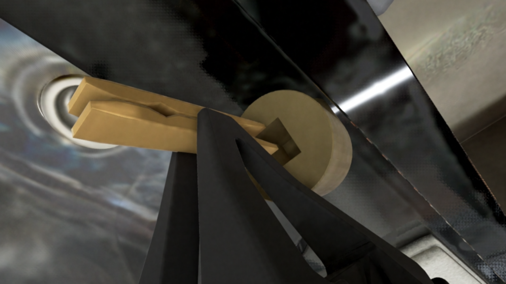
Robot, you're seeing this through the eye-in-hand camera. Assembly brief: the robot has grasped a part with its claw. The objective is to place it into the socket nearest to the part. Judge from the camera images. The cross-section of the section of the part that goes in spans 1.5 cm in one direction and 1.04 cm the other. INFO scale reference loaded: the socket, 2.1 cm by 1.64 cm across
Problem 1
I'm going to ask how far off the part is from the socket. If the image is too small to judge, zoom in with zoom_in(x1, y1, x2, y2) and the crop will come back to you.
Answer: zoom_in(210, 80, 320, 190)
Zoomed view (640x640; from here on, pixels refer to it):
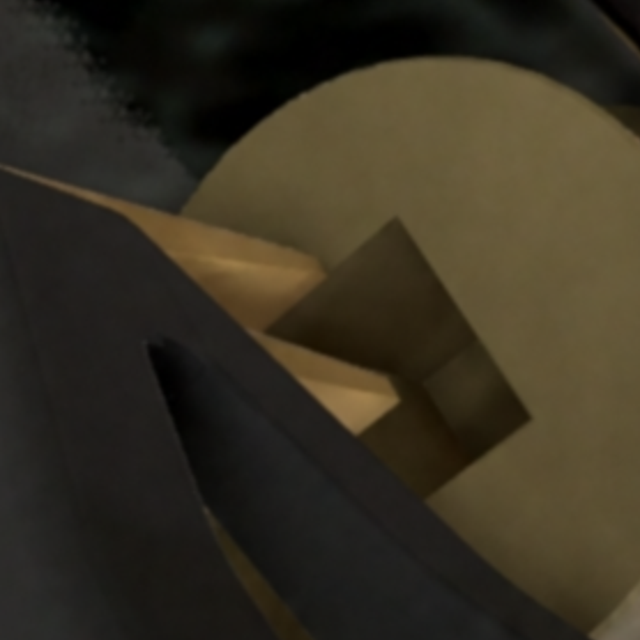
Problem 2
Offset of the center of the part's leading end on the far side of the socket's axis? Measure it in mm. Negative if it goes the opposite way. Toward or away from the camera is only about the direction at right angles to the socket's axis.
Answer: 6
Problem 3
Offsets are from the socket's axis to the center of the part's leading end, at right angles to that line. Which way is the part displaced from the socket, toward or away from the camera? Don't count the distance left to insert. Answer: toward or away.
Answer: away
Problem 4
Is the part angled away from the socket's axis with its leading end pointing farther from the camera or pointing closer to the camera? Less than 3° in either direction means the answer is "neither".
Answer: neither
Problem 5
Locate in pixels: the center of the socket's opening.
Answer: (385, 374)
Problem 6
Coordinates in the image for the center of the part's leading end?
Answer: (310, 363)
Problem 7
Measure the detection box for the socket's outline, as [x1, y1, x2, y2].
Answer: [254, 214, 533, 539]
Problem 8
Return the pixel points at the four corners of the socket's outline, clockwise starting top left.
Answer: (254, 335), (396, 214), (533, 419), (373, 539)
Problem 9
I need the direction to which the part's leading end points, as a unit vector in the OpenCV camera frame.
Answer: [0.57, 0.11, 0.81]
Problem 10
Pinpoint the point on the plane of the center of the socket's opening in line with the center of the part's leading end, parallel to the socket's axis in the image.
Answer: (318, 365)
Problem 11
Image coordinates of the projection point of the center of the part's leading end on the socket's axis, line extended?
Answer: (377, 372)
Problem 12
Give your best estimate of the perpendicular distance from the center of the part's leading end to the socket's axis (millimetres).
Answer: 6 mm
